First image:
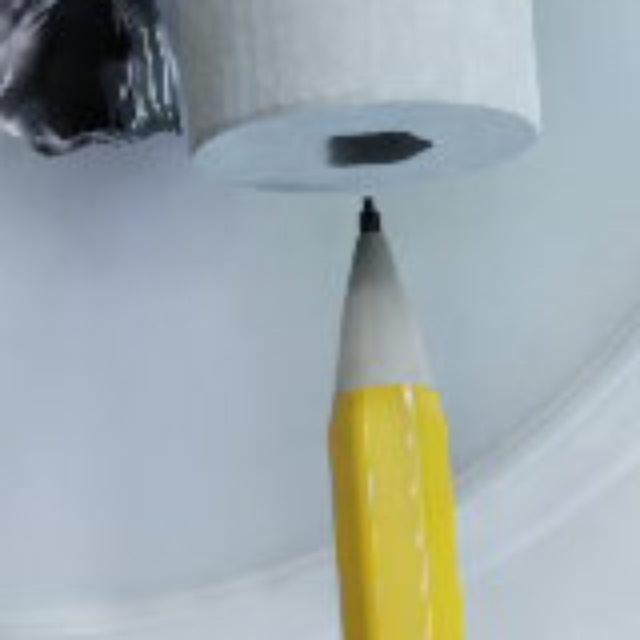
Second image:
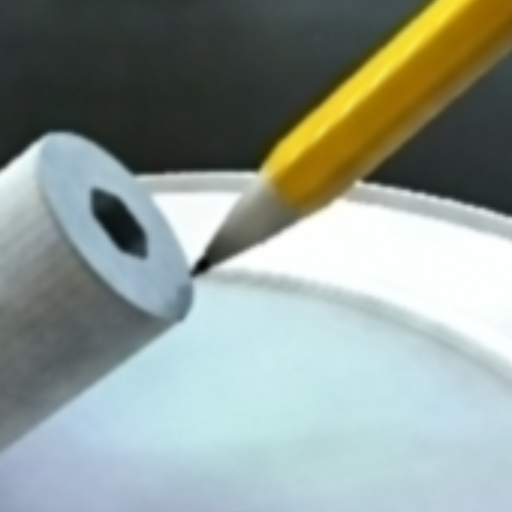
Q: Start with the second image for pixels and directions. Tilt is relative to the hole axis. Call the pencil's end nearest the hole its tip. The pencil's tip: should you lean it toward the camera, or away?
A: toward

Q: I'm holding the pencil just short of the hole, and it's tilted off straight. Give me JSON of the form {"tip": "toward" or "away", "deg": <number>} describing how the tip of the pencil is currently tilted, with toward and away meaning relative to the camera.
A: {"tip": "away", "deg": 3}

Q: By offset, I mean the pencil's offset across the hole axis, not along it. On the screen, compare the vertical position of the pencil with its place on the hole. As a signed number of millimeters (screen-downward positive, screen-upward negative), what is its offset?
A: +8.1 mm

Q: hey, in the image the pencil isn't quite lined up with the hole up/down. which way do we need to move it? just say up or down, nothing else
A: up

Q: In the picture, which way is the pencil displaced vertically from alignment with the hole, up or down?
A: Down

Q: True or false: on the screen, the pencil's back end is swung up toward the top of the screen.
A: True

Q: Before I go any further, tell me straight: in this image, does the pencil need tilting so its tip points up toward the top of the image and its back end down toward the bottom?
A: Yes

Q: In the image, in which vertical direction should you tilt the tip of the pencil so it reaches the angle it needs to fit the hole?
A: Up

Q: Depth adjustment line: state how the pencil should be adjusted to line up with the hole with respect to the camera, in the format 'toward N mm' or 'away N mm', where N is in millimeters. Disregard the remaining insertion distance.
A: toward 5.0 mm

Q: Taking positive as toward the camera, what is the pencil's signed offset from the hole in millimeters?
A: -5.0 mm
